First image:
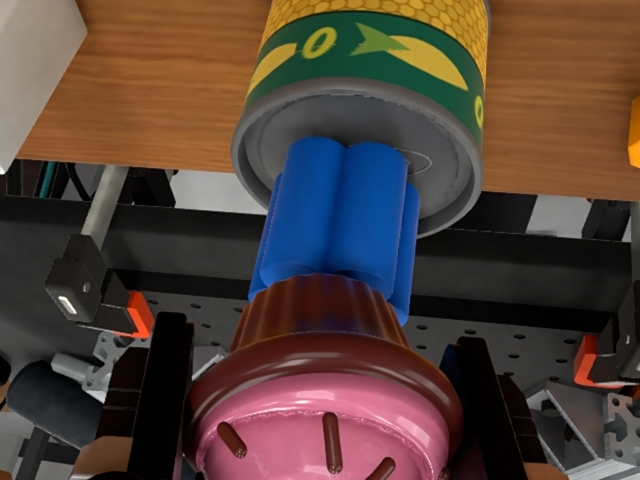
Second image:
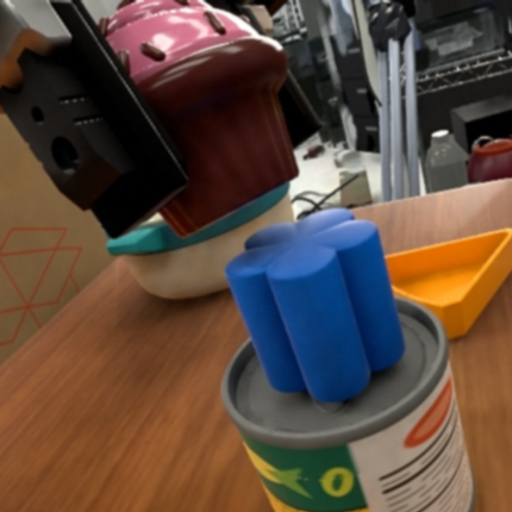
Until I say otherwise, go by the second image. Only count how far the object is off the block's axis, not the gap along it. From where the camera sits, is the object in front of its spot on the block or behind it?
behind
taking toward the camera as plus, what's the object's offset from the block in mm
-5.1 mm
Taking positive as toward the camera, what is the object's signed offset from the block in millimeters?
-5.1 mm
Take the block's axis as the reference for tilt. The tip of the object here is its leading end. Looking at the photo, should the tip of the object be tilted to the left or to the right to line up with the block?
To the left.
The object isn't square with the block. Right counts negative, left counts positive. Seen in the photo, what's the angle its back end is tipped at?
9°
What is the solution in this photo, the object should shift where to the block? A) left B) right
B
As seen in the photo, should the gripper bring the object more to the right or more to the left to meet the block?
It should bring it more to the right.
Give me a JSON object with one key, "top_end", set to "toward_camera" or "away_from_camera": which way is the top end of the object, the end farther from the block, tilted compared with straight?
{"top_end": "away_from_camera"}
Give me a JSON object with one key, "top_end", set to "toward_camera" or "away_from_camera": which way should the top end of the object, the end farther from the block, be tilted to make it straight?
{"top_end": "toward_camera"}
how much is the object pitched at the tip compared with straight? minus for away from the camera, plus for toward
+16°
